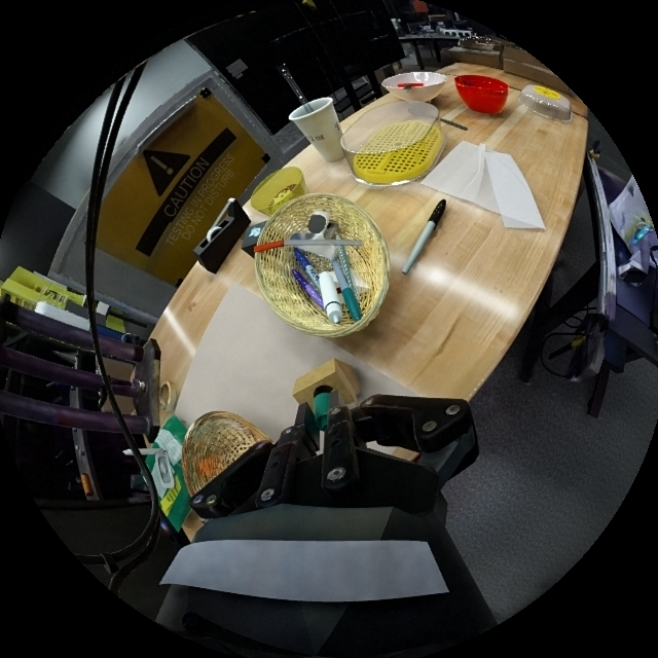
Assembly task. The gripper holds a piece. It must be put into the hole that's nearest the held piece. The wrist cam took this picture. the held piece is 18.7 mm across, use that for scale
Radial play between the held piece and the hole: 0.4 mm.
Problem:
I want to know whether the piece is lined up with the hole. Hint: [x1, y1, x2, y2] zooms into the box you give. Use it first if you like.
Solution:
[270, 350, 380, 460]
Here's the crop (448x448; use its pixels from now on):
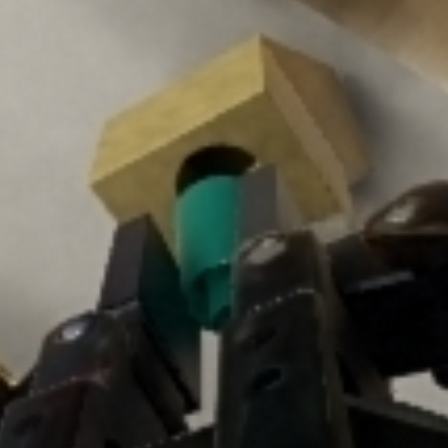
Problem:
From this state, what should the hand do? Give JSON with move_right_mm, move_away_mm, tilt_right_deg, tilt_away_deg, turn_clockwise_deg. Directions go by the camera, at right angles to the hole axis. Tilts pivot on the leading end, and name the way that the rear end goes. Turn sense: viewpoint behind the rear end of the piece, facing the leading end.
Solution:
{"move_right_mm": -0.1, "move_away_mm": -0.4, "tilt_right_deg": -4, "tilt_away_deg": 1, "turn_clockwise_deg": 0}
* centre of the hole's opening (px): (221, 185)
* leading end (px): (221, 216)
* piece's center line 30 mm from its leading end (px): (231, 299)
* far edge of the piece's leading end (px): (220, 256)
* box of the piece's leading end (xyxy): [174, 175, 267, 256]
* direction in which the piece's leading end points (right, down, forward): [-0.08, -0.19, 0.98]
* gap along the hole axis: 13 mm
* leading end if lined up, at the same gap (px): (220, 215)
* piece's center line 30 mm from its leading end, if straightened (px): (220, 300)
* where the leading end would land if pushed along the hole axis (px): (221, 187)
